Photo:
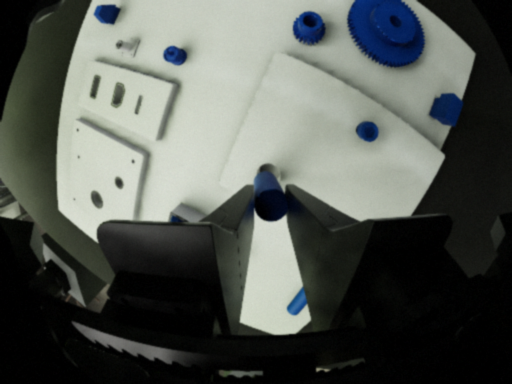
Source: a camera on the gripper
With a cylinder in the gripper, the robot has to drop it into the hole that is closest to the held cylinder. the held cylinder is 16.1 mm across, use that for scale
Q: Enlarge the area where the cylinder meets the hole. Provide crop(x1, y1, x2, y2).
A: crop(210, 130, 310, 230)
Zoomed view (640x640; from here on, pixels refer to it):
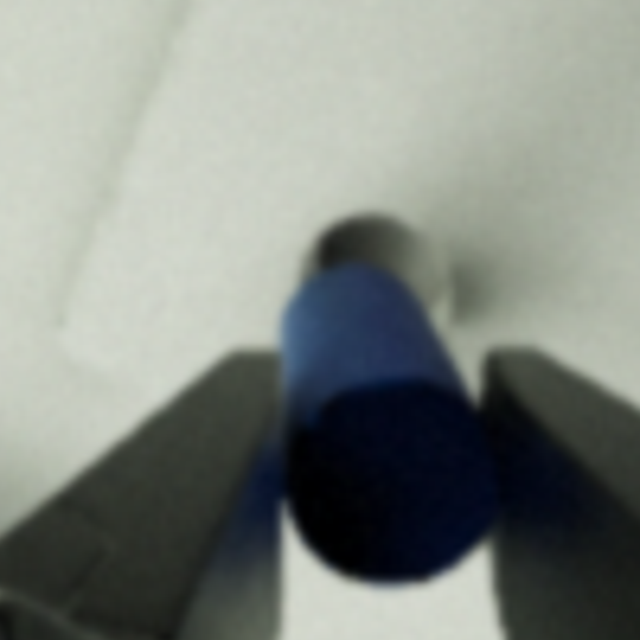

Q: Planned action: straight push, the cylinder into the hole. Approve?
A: No. Tilt the cylinder's rear end 8° left and 9° farther from the camera, pivoting on its leading end. Move the cylinder 3.6 mm closer to the camera. Then slide it straight in.

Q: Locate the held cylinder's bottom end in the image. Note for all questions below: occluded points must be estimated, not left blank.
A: [353, 337]

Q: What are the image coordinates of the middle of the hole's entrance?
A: [374, 288]

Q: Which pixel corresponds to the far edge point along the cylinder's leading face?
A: [328, 407]

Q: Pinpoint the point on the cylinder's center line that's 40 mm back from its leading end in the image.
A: [385, 449]

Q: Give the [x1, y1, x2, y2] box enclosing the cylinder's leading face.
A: [277, 262, 429, 410]

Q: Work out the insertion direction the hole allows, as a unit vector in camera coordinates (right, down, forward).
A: [0.16, -0.35, 0.92]

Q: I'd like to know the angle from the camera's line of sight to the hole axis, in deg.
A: 17°

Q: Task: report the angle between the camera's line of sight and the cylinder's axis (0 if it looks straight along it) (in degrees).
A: 13°

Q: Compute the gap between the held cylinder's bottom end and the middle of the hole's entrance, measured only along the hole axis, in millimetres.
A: 7.5 mm

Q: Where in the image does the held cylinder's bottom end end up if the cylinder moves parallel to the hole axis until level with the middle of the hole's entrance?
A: [361, 317]

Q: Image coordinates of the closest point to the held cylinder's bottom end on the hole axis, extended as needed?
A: [367, 308]
